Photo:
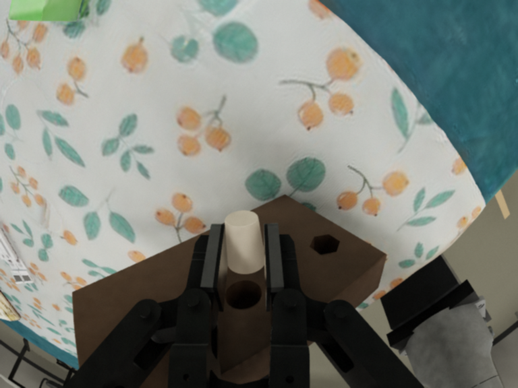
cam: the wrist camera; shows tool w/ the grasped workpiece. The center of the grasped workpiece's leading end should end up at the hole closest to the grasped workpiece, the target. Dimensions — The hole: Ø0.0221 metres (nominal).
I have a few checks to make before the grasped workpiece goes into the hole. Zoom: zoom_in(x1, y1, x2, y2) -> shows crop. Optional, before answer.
zoom_in(200, 190, 340, 330)
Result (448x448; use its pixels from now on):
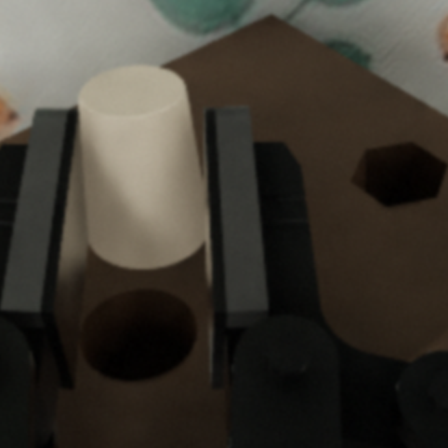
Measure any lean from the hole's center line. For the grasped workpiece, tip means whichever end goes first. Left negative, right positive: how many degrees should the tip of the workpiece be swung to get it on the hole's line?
4°
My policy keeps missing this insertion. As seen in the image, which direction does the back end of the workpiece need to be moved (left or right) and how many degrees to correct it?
Left, 4 degrees
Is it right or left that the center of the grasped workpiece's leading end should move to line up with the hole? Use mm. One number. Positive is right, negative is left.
-6.1
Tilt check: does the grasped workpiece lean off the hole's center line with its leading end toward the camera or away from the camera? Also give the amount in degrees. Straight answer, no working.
toward, 4°
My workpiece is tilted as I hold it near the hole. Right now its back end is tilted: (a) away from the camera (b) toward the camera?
a
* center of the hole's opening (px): (137,333)
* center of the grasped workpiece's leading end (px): (148,229)
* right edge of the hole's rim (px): (195,319)
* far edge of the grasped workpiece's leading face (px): (138,193)
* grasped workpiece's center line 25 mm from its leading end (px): (132,100)
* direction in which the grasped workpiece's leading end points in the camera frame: [0.07, 0.90, 0.43]
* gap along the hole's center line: 27.0 mm
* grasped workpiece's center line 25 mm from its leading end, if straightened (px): (121,109)
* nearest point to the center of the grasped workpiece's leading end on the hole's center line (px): (110,233)
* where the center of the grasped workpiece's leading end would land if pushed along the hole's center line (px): (171,330)
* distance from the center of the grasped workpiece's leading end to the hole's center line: 6.2 mm
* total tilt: 6°
